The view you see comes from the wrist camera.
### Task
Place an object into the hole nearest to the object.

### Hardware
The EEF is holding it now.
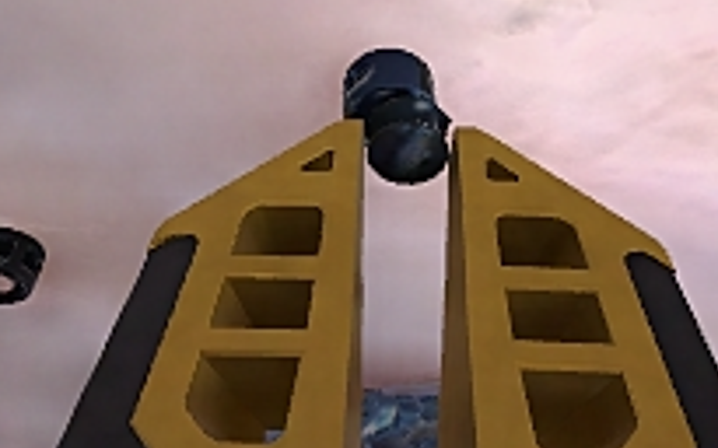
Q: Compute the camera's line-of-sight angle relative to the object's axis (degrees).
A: 41
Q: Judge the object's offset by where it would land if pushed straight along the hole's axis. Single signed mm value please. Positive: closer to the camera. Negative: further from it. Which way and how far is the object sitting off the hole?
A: 1
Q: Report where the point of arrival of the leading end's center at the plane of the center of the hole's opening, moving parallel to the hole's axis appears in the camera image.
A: (407, 113)
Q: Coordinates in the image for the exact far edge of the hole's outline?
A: (392, 147)
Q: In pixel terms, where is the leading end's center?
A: (408, 126)
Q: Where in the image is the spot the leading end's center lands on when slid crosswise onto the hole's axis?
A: (390, 133)
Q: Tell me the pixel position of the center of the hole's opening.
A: (390, 120)
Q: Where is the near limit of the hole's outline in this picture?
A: (387, 91)
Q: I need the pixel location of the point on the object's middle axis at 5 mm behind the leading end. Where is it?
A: (408, 146)
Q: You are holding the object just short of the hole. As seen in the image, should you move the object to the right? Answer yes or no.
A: No
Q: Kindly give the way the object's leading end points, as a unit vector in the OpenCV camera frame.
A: [0.03, -0.66, 0.75]
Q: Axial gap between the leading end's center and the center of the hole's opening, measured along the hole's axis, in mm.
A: 3 mm
